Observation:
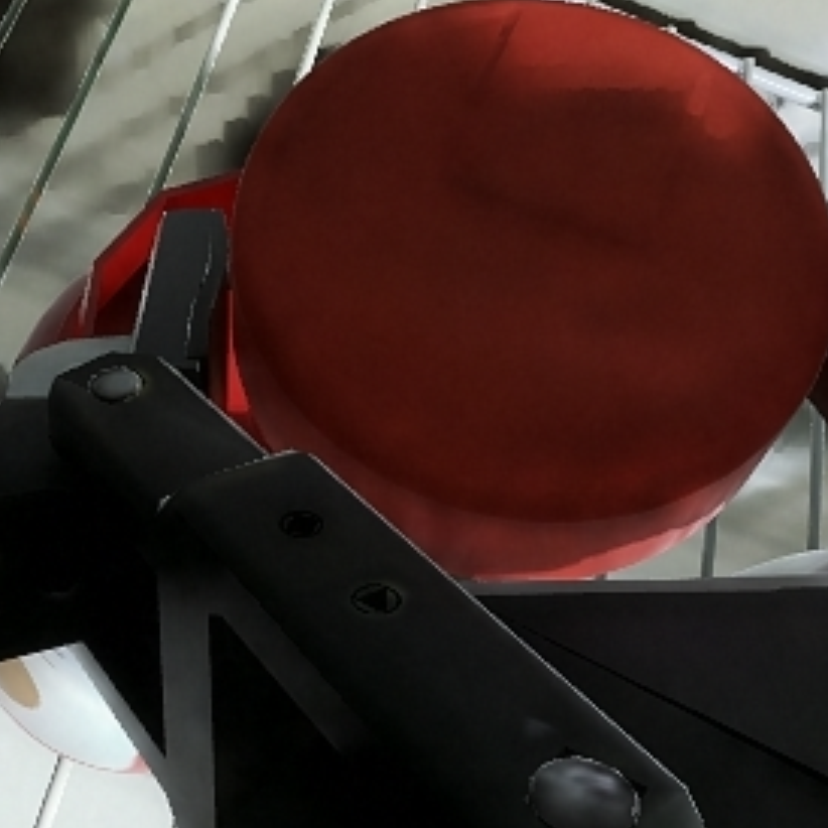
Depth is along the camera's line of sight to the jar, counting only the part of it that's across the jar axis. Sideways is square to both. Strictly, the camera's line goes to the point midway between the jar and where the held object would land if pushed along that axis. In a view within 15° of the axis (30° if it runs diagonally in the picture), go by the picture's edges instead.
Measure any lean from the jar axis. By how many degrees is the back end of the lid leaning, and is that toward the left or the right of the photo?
12°, toward the left.
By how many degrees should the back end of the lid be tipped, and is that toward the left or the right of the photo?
12°, toward the right.
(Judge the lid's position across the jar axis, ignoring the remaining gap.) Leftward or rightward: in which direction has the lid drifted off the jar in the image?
Rightward
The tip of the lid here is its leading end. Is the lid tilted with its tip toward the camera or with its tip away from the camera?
It's tilted 11° with its tip away from the camera.
